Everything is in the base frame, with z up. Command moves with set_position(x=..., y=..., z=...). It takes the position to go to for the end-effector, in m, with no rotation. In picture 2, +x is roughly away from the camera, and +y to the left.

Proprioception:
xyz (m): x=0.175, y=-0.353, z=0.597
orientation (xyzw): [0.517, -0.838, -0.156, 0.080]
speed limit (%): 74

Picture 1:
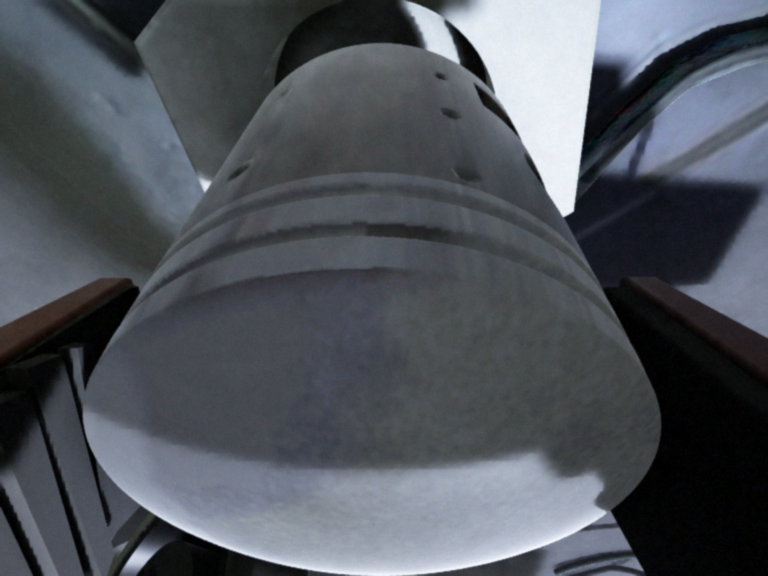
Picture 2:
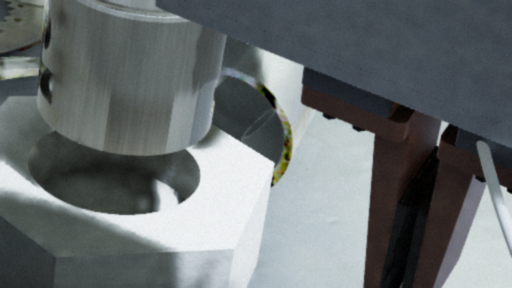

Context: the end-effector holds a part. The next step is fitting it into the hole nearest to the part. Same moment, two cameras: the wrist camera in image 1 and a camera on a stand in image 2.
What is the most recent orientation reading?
[0.517, -0.838, -0.156, 0.080]
